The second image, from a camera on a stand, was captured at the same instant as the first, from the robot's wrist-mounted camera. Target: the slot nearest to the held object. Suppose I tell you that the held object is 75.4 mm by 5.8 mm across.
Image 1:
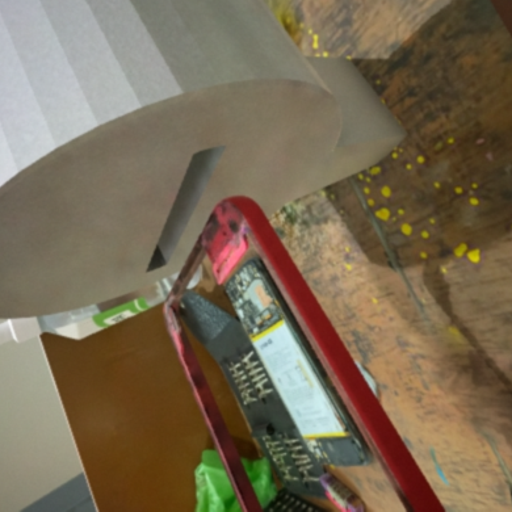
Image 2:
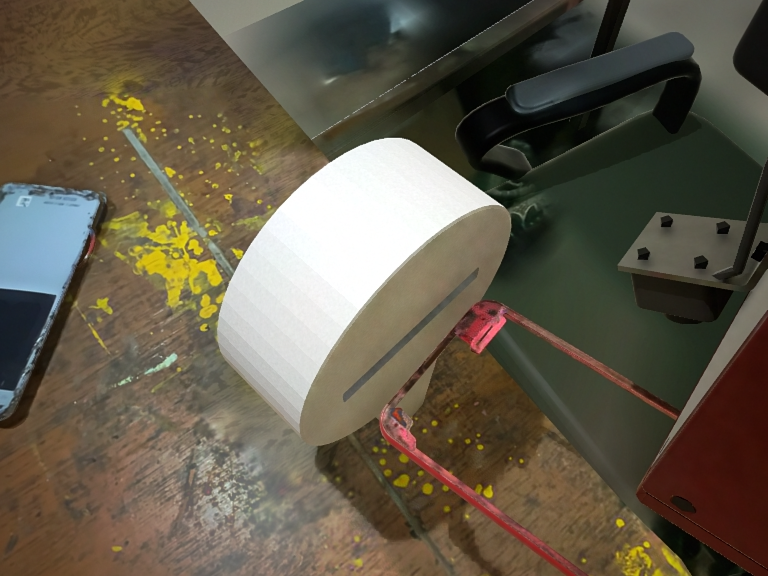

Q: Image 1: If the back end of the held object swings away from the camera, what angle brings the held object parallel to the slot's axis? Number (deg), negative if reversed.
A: 7
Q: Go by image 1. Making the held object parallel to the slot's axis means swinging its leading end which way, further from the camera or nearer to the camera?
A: nearer
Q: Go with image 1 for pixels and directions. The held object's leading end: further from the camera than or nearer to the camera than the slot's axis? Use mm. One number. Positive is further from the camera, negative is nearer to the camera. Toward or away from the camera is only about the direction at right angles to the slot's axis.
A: 3
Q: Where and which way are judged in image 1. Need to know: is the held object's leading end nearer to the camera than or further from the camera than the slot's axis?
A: further
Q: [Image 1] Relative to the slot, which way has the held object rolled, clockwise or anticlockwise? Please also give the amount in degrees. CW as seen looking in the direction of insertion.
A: clockwise, 5°
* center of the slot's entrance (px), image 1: [176, 223]
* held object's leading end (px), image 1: [192, 257]
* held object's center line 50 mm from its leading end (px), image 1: [271, 421]
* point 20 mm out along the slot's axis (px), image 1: [205, 280]
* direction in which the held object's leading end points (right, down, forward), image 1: [-0.47, -0.77, 0.43]
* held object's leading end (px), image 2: [429, 356]
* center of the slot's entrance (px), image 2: [414, 331]
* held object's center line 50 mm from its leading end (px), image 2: [541, 430]
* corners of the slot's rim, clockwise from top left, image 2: [342, 395], [479, 265], [477, 276], [343, 403]
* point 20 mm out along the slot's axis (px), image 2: [451, 364]
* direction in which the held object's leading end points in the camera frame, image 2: [-0.78, -0.50, 0.37]
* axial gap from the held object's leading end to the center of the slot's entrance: 11 mm
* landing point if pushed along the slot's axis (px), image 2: [408, 337]
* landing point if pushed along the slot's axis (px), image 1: [177, 227]
